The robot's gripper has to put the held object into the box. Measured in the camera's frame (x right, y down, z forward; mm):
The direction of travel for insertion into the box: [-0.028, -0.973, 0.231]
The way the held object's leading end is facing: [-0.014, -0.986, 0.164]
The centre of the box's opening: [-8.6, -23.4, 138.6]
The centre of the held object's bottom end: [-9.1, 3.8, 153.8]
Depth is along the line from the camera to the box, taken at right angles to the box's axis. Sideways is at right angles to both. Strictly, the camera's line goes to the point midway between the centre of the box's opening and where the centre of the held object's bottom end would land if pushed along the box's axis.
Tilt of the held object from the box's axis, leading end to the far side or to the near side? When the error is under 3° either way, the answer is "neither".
near side
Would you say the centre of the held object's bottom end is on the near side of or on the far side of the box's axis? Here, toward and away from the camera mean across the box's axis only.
far side
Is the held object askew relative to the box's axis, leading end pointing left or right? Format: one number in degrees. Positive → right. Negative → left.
1
